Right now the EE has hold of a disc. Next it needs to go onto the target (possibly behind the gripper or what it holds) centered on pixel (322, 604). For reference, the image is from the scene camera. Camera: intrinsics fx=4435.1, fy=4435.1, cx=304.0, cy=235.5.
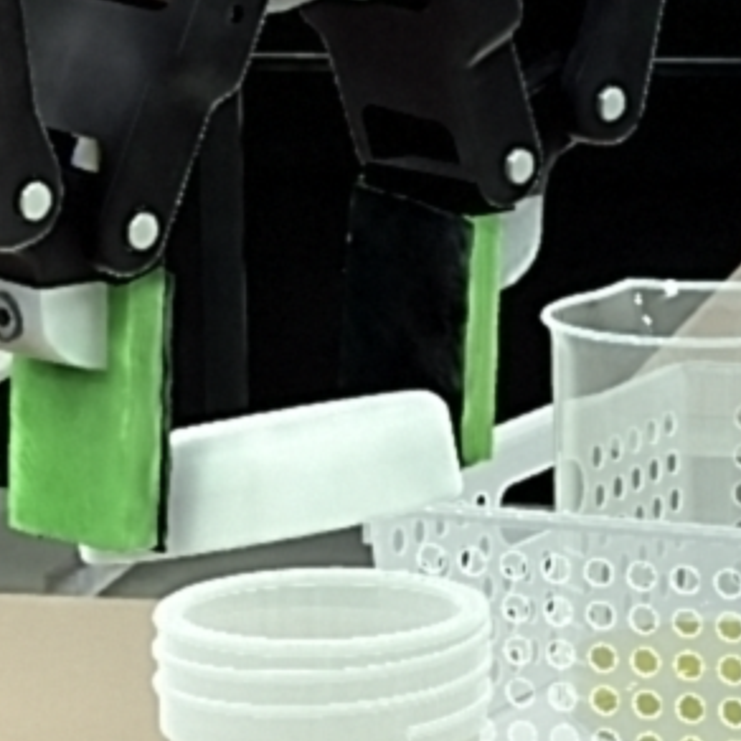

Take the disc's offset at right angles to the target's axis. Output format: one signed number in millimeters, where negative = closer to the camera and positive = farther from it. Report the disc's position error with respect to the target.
10.8

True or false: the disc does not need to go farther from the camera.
True

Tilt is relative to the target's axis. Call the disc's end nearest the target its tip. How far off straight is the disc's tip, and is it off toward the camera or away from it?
9°, toward the camera

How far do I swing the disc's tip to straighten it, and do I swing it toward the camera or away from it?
9°, away from the camera

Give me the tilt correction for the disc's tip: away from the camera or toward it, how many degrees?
Away from the camera, 9°

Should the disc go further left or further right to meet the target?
right

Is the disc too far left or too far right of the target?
left

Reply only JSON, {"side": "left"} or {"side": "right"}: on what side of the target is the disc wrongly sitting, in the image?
{"side": "left"}

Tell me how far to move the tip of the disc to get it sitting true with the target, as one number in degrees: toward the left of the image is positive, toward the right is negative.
9°

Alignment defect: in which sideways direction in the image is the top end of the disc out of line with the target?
Left

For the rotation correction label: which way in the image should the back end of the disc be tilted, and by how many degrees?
Right, 9°
